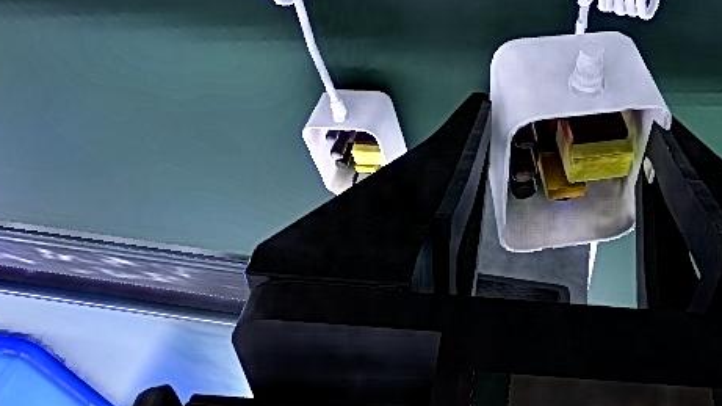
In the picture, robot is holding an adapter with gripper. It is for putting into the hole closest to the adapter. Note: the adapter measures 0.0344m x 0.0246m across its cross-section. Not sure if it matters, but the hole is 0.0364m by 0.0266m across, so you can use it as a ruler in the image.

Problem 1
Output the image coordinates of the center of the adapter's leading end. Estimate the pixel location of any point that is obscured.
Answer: [557, 206]
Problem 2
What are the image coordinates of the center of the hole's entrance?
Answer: [504, 320]
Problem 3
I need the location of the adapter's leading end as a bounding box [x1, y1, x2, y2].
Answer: [494, 163, 624, 254]
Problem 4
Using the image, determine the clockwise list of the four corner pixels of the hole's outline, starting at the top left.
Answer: [457, 276], [563, 291], [556, 368], [440, 351]
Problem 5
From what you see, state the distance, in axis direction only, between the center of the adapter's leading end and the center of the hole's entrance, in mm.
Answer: 63.4
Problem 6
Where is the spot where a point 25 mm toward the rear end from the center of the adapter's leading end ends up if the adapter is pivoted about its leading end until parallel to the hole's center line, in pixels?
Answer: [568, 140]
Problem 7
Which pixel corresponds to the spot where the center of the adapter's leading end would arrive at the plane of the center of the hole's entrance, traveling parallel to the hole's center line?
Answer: [537, 325]
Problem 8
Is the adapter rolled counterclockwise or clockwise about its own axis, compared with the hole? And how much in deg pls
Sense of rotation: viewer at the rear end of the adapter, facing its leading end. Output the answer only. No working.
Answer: 18° counterclockwise
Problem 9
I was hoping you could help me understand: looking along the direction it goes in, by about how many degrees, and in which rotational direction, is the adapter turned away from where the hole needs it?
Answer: 18° counterclockwise
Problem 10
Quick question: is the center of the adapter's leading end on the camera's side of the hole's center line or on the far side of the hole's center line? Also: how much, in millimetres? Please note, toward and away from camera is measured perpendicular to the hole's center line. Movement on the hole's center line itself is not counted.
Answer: 0.2 mm to the camera's side
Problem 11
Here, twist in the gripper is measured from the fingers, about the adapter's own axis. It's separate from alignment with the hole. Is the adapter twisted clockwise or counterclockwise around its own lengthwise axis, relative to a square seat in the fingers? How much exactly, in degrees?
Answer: 14° counterclockwise
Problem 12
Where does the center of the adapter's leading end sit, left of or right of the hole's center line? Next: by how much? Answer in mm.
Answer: 10.6 mm right
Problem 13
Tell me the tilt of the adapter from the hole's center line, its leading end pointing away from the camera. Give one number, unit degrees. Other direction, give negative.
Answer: 2
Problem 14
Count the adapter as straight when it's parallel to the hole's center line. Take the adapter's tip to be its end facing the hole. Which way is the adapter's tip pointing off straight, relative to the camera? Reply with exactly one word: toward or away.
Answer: away
